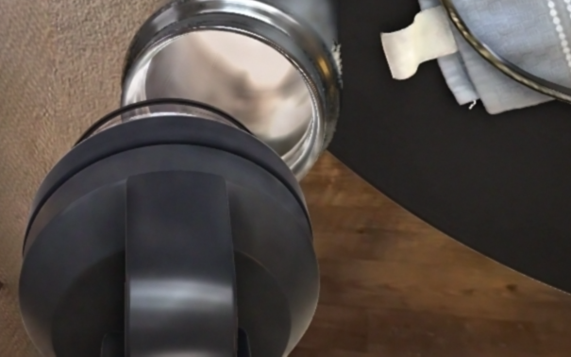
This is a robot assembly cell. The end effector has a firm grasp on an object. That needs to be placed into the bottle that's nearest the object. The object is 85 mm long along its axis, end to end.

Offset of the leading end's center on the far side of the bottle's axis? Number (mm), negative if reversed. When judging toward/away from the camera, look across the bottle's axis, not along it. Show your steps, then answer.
Leading end at (167, 190), bottle at (218, 122)
Gap along the axis ≈ 31.5 mm
Pushed straight in, it lands at (188, 138)
Its miss has a component of 25.9 px away from the camera
Scale that way ≈ 2.34 px/mm
Offset = 25.9 / 2.34 = 11.1 mm
Final answer: 11.1
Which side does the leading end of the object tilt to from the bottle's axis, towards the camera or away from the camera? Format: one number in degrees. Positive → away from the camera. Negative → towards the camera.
6
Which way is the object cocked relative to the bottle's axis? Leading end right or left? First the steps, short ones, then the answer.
Leading end at (167, 190)
50 mm back along its center line: (171, 314)
If it were straight, that would be at (117, 314)
The difference has a component of 51.1 px right
At about 4.15 px/mm, that's 51.1 / 4.15 = 12.3 mm
Its tail end leans asin(12.3 / 50) = 14° that way, so its leading end points left
Final answer: Left
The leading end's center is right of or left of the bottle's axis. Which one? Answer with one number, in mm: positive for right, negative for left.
-8.1
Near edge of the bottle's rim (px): (250, 37)
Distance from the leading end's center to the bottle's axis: 13.7 mm
